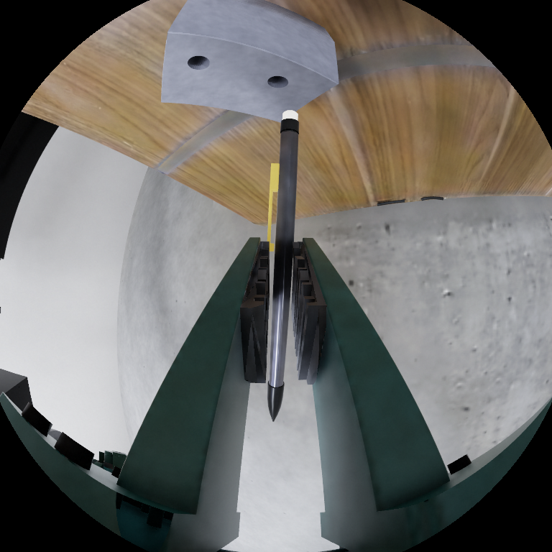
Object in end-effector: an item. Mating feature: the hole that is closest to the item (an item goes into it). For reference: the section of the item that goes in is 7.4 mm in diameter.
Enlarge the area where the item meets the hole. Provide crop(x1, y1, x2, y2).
crop(220, 50, 330, 160)
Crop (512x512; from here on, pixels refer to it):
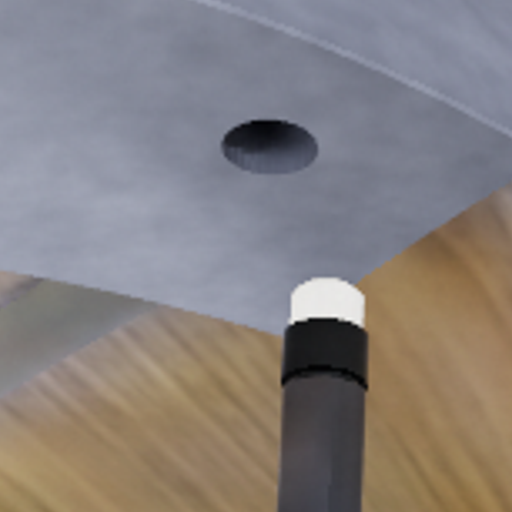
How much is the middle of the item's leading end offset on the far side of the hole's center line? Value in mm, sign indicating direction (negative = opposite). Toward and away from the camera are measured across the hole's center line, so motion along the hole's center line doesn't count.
0
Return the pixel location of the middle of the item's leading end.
x=327, y=291
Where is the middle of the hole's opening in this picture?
x=270, y=148
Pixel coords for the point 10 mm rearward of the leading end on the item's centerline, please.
x=324, y=384
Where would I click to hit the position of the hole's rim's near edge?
x=270, y=119
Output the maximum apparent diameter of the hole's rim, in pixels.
97
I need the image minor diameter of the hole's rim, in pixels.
55
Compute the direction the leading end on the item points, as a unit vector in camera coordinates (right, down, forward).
[0.05, -0.97, -0.22]
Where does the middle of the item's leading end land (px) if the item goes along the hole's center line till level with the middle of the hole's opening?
x=334, y=149
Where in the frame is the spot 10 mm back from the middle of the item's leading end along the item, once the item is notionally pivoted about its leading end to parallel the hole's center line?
x=323, y=383
